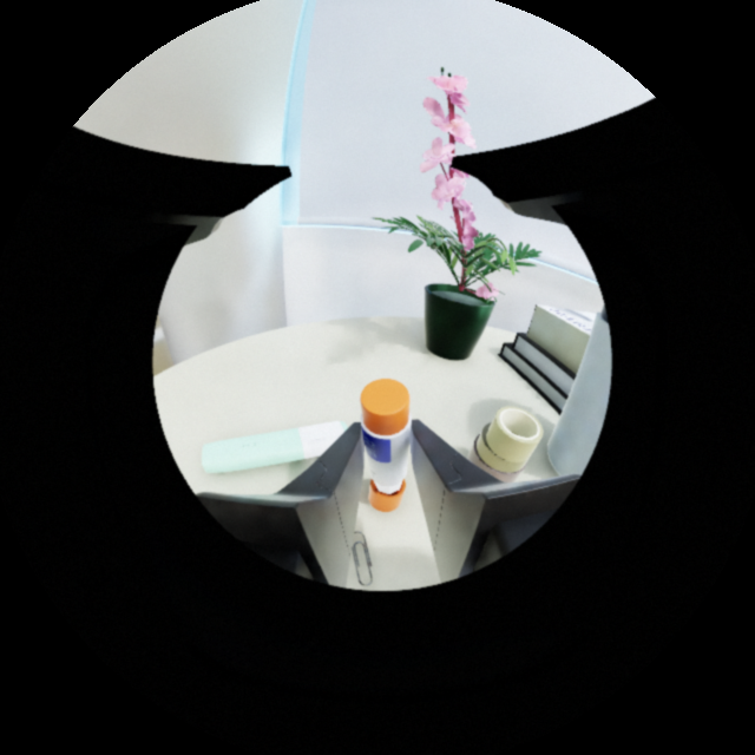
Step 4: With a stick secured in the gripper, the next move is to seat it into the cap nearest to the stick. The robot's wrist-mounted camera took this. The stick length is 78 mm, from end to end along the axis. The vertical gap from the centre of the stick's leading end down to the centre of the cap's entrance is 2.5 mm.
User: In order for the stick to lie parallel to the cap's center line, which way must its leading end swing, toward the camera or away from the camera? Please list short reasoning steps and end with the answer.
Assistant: If it were straight, the stick would be seen about 35° from end-on
It's seen about 23° from end-on
Its top leans 35 - 23 = 12° toward the camera, so its leading end points away from the camera
Final answer: toward
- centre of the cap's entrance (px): (388, 483)
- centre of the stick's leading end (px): (388, 481)
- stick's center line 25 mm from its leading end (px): (387, 462)
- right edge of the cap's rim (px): (403, 486)
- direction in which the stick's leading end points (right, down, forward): [0.05, 0.71, 0.71]
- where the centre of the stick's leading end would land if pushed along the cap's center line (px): (388, 483)
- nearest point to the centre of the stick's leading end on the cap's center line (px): (388, 481)
